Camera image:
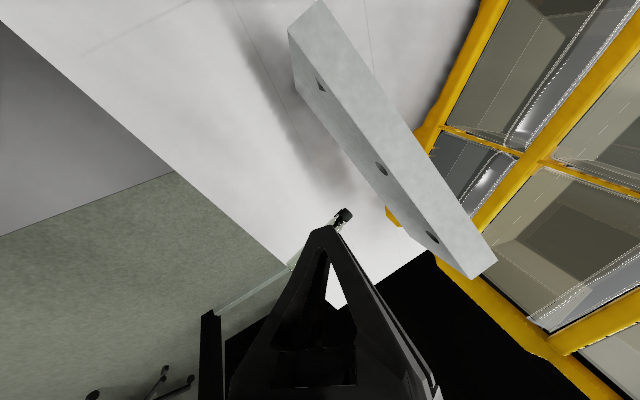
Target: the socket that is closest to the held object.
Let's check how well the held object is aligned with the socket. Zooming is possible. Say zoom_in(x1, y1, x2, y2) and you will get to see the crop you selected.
zoom_in(310, 140, 440, 270)
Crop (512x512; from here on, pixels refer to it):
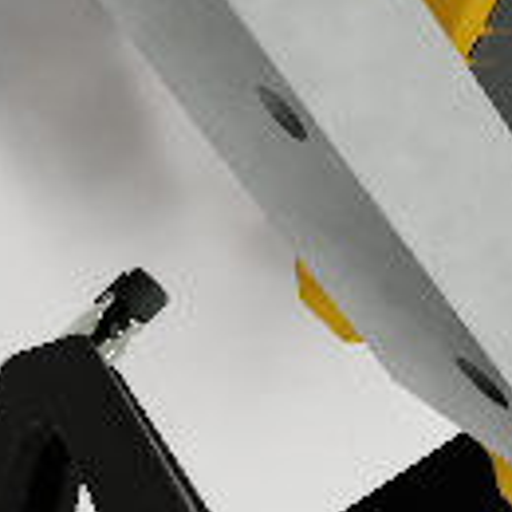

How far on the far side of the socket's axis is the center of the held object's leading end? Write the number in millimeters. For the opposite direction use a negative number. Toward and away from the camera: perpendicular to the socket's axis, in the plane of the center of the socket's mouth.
4

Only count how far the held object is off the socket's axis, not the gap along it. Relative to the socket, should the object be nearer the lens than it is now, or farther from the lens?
Nearer

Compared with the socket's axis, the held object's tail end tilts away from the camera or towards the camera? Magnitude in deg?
towards, 8°

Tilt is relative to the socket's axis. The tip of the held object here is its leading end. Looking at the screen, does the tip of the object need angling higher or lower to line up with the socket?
Lower

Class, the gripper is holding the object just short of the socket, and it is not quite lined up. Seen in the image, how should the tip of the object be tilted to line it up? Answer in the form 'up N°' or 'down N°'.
down 5°
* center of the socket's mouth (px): (281, 113)
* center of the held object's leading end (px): (153, 282)
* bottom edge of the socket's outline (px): (305, 140)
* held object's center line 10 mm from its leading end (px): (109, 325)
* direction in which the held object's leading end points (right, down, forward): [0.72, -0.69, 0.08]
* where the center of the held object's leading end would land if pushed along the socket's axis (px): (309, 155)
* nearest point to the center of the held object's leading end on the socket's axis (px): (121, 244)
